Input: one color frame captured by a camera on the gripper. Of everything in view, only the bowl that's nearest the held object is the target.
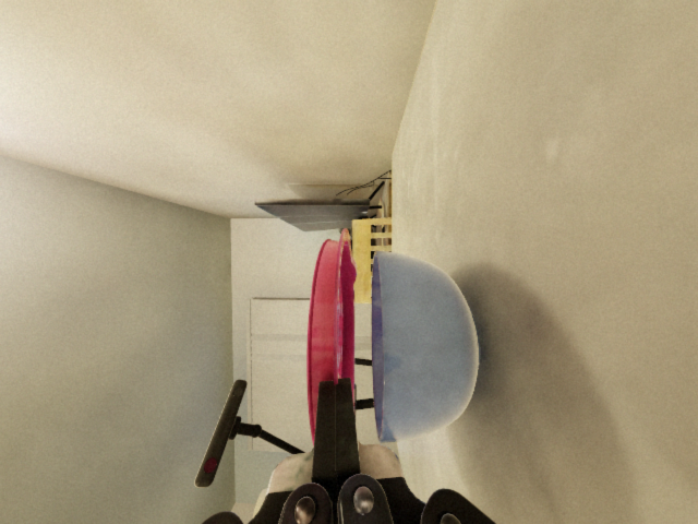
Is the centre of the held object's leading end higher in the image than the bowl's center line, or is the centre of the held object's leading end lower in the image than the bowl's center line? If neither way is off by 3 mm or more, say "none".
none
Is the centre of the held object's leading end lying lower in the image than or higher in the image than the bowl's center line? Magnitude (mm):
Lower, 0.2 mm
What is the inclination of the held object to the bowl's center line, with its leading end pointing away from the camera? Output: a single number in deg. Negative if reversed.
-1.0
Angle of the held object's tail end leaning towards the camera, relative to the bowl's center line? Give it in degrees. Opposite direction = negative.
-1.0
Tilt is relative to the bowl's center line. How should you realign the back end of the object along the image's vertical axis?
Tilt it up
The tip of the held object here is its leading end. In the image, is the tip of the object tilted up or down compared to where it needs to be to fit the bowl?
up
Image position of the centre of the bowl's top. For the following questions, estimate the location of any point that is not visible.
(374, 333)
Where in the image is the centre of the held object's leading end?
(356, 333)
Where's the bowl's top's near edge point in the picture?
(382, 334)
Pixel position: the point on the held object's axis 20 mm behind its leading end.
(333, 333)
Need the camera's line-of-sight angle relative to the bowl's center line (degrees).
86.7 deg
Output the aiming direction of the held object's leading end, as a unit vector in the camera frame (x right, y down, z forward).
[1.00, -0.03, -0.07]
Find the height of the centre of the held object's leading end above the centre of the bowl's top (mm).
15.7 mm
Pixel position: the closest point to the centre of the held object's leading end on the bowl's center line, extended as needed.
(357, 333)
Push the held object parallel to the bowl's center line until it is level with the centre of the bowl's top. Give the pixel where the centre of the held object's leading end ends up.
(375, 334)
